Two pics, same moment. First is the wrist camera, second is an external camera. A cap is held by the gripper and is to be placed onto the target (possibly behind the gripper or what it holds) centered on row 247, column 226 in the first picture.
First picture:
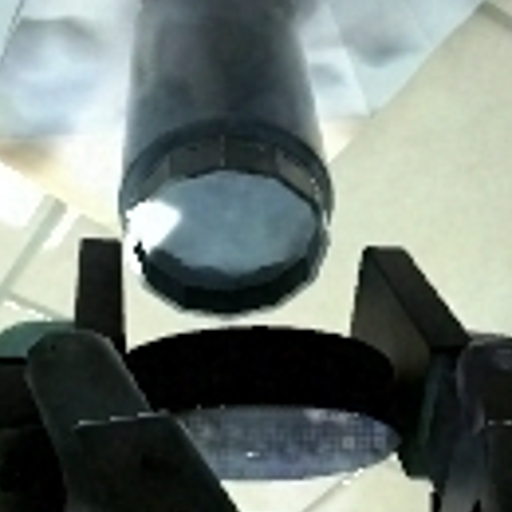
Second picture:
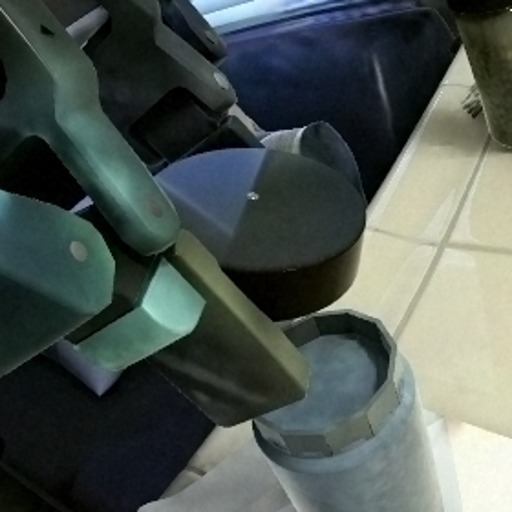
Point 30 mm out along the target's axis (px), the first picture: [233, 363]
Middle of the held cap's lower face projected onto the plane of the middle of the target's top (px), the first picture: [238, 235]
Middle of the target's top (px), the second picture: [317, 367]

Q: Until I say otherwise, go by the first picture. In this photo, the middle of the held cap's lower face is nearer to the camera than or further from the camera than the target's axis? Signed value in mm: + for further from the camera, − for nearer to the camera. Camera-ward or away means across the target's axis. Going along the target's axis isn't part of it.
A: -3

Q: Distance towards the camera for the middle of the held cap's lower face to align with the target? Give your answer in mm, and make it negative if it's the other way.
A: -3
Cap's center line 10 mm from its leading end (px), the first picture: [251, 437]
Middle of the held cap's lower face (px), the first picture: [248, 375]
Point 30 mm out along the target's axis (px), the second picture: [272, 270]

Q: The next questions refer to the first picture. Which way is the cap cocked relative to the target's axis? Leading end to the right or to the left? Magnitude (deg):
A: 1.3° right

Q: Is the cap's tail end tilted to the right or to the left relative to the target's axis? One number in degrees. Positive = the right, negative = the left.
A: -1.3
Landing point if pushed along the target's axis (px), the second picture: [306, 363]
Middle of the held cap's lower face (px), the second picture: [251, 249]
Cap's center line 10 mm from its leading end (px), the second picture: [252, 207]

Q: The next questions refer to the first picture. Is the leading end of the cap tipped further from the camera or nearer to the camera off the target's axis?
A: Nearer

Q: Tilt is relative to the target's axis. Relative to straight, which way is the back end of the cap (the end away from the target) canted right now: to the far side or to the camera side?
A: Far side

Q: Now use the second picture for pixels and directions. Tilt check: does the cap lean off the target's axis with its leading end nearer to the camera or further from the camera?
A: Further

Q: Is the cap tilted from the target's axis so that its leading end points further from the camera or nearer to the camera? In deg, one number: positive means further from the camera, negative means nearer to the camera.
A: 7.0

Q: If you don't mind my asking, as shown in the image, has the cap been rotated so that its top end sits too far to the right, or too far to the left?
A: Its top end sits 23.4° too far to the right.
